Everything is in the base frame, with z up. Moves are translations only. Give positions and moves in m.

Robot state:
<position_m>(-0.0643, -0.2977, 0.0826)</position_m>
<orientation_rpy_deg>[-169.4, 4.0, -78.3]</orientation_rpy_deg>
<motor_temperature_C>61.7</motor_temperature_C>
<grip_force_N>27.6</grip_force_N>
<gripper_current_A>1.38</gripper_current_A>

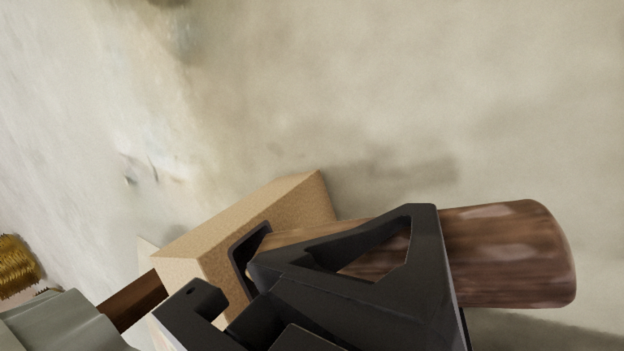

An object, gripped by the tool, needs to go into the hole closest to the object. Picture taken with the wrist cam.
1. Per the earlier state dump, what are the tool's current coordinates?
(-0.0643, -0.2977, 0.0826)
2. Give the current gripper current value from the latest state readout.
1.38 A
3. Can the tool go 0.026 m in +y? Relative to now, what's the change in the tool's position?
(0.0000, 0.0260, 0.0000)
